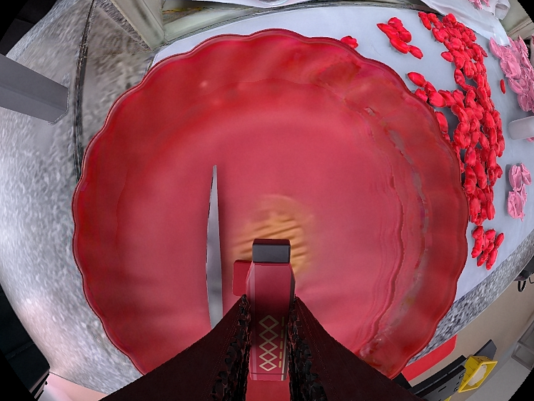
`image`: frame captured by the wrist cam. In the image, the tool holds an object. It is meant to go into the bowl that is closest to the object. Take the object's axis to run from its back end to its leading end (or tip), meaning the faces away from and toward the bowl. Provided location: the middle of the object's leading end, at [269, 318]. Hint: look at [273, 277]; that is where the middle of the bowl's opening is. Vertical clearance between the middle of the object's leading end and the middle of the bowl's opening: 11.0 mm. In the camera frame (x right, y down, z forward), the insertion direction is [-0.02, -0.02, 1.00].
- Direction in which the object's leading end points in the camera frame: [0.00, -0.10, 1.00]
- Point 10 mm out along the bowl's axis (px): [273, 286]
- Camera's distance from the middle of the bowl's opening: 10.2 cm
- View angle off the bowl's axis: 23 degrees
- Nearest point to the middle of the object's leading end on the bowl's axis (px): [273, 287]
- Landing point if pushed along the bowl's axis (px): [269, 306]
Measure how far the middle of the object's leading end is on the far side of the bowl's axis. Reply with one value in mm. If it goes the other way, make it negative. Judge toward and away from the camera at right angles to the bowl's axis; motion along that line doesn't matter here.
15.5
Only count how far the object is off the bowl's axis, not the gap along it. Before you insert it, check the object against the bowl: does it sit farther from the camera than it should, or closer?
Farther
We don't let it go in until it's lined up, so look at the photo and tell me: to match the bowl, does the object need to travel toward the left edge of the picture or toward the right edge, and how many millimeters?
Toward the right edge, 2.0 mm
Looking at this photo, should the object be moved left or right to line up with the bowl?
It should be moved right.
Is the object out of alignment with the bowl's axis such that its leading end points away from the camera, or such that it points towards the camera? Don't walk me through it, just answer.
Towards
